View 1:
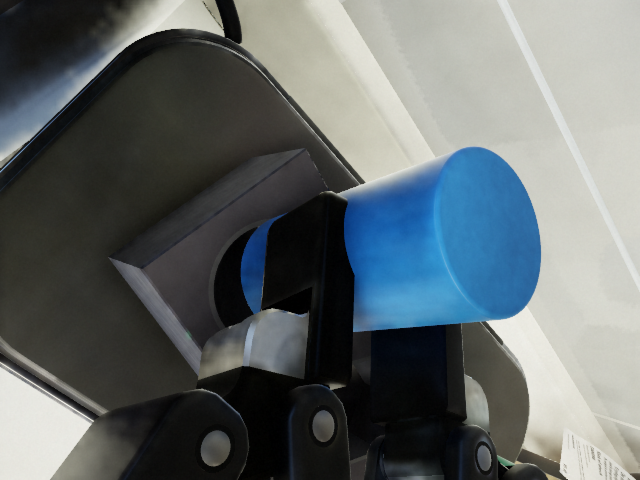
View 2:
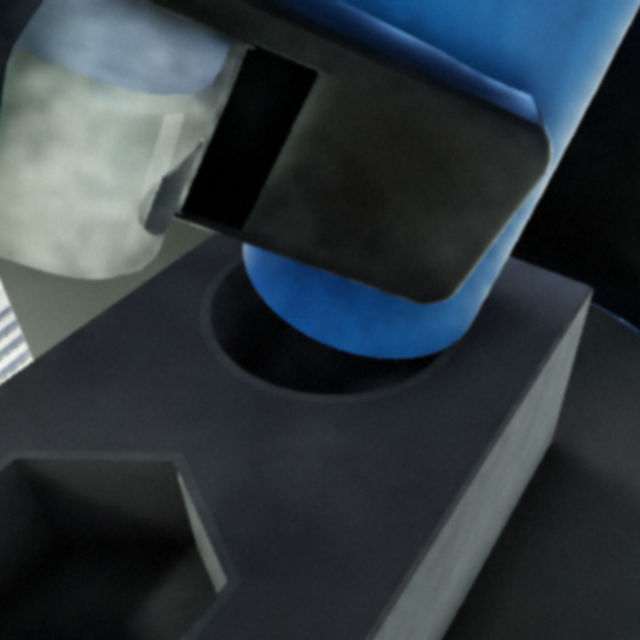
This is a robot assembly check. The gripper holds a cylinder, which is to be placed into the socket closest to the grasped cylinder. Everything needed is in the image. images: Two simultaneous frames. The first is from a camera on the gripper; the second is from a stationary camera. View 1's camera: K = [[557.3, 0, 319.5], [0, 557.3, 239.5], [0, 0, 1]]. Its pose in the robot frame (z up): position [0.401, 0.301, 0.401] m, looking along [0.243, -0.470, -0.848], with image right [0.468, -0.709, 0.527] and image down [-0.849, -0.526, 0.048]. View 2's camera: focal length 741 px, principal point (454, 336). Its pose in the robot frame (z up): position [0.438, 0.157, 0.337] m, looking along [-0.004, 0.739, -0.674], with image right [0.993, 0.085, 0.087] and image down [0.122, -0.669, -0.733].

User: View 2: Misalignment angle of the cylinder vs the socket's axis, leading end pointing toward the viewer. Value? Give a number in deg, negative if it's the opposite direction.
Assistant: -2.8
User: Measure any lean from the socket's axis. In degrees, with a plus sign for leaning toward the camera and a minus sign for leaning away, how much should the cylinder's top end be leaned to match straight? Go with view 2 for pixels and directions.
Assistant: -2.8°
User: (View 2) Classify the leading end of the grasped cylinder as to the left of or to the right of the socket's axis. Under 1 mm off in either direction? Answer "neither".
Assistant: right
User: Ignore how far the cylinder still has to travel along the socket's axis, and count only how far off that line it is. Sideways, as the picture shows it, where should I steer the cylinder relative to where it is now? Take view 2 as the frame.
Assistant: Further left
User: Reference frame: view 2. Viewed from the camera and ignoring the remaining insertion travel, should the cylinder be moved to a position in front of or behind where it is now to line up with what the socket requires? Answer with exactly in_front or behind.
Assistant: behind
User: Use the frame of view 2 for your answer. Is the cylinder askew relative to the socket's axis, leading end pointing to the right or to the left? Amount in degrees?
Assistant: left, 14.2°
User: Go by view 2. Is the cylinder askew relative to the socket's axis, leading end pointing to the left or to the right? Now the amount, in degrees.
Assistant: left, 14.2°
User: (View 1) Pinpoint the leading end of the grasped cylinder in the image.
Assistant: (292, 275)
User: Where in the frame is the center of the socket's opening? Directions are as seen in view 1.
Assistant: (273, 285)
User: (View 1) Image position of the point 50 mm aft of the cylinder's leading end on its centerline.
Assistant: (447, 243)
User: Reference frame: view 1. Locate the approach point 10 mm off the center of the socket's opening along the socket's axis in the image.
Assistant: (291, 290)
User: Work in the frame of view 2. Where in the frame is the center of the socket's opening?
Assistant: (335, 306)
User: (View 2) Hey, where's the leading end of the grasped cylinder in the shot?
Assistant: (363, 272)
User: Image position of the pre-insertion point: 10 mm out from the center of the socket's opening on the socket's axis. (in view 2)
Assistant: (334, 246)
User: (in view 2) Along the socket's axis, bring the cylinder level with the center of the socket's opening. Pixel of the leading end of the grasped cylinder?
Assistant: (363, 309)
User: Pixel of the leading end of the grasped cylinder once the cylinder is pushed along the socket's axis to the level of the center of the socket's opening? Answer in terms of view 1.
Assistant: (280, 272)
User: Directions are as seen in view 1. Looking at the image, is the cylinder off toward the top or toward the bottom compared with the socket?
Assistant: It's off toward the top of the image.
